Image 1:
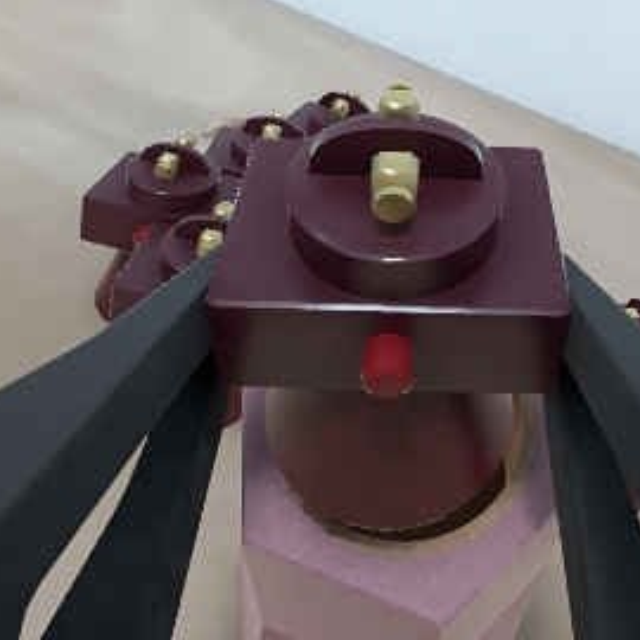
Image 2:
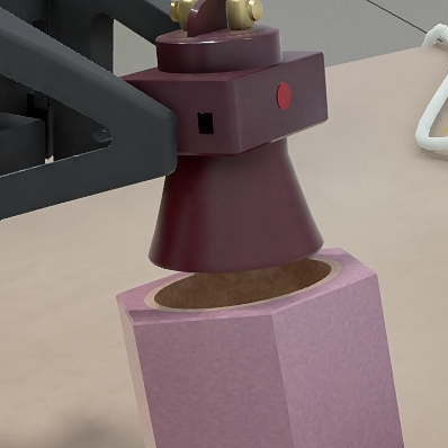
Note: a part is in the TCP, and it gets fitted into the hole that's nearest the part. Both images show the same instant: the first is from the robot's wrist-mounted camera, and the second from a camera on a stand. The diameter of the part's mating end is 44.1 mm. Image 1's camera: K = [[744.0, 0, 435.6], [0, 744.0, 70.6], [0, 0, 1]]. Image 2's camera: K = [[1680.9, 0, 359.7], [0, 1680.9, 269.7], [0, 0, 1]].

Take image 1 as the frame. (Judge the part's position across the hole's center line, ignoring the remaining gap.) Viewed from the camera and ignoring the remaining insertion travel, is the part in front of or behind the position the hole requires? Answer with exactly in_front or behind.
in_front
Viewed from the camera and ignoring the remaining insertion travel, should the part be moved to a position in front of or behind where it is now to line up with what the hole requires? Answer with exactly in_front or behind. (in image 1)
behind
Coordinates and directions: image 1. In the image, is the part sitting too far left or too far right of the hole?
Left
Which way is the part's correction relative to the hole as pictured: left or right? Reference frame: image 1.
Right
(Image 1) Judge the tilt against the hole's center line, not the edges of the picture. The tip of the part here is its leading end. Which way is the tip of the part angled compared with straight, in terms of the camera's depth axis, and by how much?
Toward the camera, 5°
